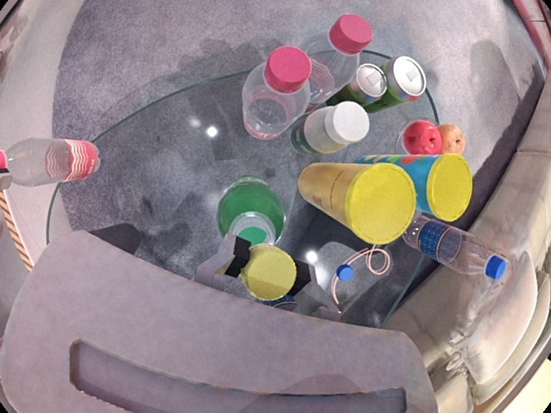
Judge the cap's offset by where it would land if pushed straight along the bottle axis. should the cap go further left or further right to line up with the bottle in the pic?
further left

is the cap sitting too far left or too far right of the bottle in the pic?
too far right

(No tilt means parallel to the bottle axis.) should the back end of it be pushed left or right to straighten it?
left

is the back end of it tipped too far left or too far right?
right

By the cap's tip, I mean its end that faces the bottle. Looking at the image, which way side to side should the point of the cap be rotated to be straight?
Right

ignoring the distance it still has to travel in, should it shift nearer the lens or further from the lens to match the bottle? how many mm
nearer the lens, 14.8 mm

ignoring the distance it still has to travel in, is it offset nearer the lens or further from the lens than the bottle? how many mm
further from the lens, 14.8 mm

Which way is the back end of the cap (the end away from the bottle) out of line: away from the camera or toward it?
Toward it

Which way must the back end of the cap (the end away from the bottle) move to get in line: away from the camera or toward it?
Away from the camera
